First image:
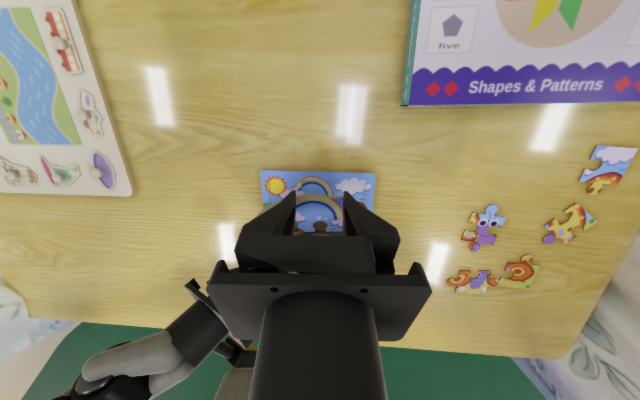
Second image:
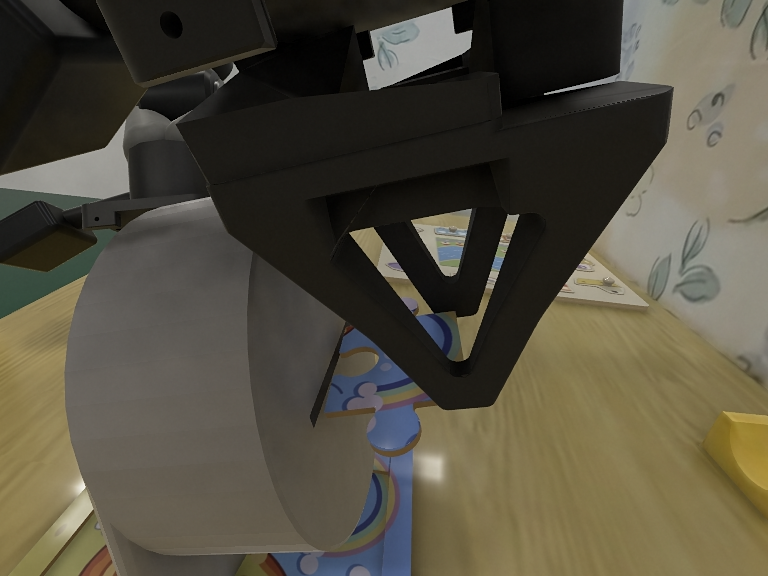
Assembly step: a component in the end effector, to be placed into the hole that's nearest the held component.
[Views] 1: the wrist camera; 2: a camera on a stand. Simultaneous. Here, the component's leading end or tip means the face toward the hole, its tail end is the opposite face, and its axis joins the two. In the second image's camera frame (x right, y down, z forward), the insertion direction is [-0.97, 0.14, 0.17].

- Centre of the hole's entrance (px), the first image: (308, 231)
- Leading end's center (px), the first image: (320, 230)
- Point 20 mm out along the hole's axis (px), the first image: (307, 216)
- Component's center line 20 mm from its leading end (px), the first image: (320, 216)
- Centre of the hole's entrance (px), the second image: (338, 349)
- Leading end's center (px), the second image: (337, 366)
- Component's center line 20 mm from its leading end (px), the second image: (394, 358)
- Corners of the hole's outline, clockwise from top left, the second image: (354, 299), (356, 308), (313, 428), (309, 416)
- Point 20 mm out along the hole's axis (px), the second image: (391, 342)
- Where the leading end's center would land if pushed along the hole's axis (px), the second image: (330, 367)
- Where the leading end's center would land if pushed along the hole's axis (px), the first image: (320, 232)
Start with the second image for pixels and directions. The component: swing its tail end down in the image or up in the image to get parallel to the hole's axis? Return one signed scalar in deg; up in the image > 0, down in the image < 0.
-1
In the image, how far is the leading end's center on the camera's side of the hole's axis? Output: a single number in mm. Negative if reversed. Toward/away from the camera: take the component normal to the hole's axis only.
10.6
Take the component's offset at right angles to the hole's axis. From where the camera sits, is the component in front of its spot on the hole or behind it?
in front
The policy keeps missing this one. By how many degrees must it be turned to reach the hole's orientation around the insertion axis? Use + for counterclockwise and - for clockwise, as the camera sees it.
-6°
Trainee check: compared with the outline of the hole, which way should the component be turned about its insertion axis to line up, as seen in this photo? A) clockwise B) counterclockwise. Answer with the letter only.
A
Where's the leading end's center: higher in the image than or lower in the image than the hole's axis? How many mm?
Lower, 5.9 mm
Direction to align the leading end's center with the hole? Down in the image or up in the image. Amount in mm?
Up, 5.9 mm
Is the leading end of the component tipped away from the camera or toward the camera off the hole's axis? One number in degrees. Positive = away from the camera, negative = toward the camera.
0
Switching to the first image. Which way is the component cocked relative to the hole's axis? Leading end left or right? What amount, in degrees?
Right, 1°
